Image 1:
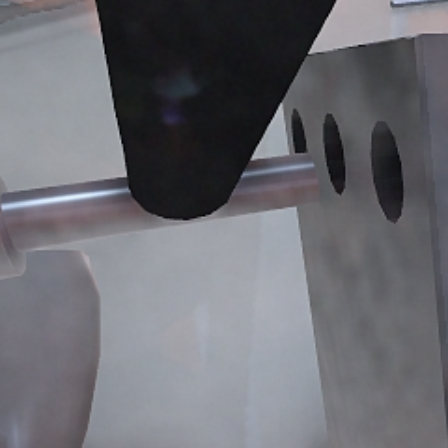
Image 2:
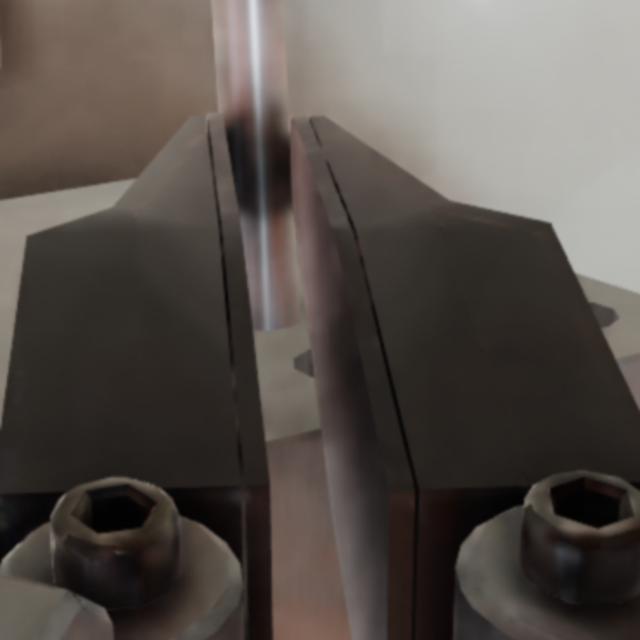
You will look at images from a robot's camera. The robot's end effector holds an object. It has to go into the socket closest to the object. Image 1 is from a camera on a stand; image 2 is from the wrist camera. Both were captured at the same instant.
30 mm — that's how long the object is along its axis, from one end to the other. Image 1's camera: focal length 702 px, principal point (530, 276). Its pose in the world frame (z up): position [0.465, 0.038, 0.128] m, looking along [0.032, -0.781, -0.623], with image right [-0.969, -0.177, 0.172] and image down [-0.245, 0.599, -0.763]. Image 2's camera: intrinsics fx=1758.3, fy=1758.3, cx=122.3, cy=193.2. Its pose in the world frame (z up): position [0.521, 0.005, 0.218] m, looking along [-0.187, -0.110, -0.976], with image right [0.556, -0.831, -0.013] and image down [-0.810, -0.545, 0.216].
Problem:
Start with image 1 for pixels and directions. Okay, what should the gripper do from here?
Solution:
Tilt the object's rear end 2° up in the image, pivoting on its leading end. Move the object 2.4 mm up in the image and 6.8 mm away from the camera. Then push it straight in.
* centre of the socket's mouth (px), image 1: (334, 154)
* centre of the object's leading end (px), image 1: (312, 177)
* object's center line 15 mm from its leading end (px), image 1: (162, 199)
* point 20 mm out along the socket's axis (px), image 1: (148, 171)
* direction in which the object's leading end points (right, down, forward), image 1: [0.88, -0.21, 0.42]
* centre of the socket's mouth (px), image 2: (353, 361)
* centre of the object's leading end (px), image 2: (265, 322)
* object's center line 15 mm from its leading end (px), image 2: (254, 134)
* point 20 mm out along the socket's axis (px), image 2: (344, 116)
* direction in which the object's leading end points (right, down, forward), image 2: [0.07, 0.98, 0.17]
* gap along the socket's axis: 4.2 mm
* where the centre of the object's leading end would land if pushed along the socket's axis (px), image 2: (268, 372)
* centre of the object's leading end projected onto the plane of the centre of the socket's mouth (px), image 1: (350, 173)
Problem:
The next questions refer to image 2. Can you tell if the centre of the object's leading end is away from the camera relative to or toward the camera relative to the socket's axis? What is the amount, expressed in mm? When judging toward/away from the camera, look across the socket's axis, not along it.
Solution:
2.2 mm toward
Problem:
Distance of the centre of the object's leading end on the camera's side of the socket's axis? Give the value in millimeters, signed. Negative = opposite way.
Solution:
2.2
